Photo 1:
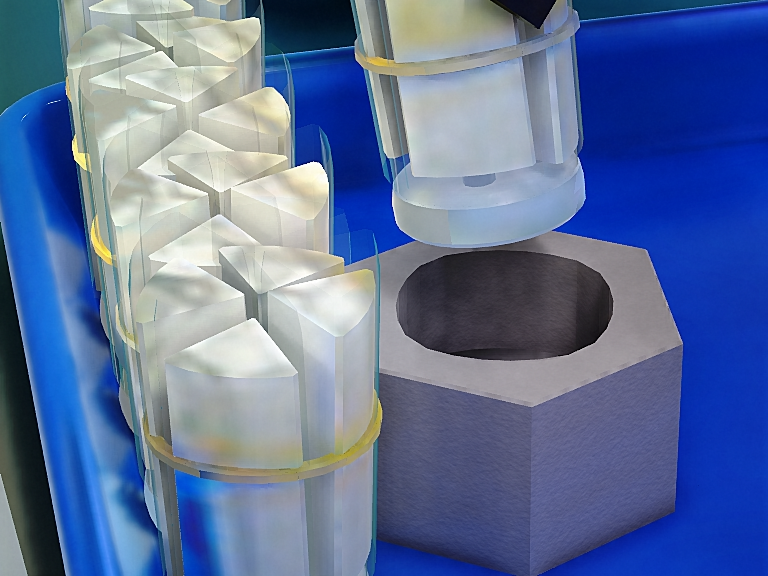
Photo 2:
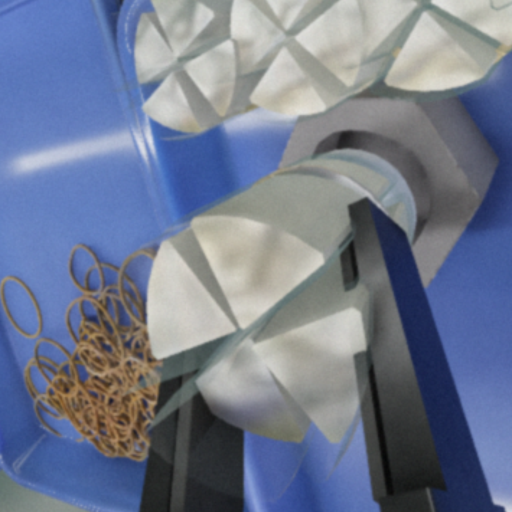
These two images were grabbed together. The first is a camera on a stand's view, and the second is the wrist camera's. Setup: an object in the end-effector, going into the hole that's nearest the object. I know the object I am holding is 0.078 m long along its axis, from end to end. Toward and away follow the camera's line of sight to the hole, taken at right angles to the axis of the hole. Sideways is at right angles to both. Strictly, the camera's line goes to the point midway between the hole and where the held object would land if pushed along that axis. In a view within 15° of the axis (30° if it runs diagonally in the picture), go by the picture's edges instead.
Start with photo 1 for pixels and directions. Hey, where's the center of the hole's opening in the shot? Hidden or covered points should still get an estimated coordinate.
(504, 303)
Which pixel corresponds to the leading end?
(491, 212)
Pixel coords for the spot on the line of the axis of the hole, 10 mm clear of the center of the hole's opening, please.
(504, 258)
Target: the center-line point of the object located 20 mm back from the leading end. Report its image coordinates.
(477, 114)
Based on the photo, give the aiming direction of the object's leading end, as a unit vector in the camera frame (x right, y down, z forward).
[0.15, 0.91, 0.38]
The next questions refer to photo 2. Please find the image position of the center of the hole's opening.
(364, 193)
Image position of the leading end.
(352, 209)
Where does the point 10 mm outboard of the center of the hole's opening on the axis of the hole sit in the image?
(353, 205)
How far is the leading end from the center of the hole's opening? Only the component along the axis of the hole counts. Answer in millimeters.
18 mm
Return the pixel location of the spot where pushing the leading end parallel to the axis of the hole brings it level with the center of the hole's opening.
(374, 187)
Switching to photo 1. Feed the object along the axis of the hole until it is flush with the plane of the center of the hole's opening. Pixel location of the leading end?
(491, 295)
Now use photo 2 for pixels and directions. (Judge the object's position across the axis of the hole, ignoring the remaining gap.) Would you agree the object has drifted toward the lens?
Yes
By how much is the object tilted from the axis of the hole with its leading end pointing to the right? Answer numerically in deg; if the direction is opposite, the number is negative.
-1
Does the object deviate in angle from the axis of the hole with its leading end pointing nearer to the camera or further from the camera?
Further
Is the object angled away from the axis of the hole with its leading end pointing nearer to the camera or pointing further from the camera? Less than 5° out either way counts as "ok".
Further
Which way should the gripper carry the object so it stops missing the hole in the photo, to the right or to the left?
It should carry it to the left.
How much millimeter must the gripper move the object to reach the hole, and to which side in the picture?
1 mm to the left
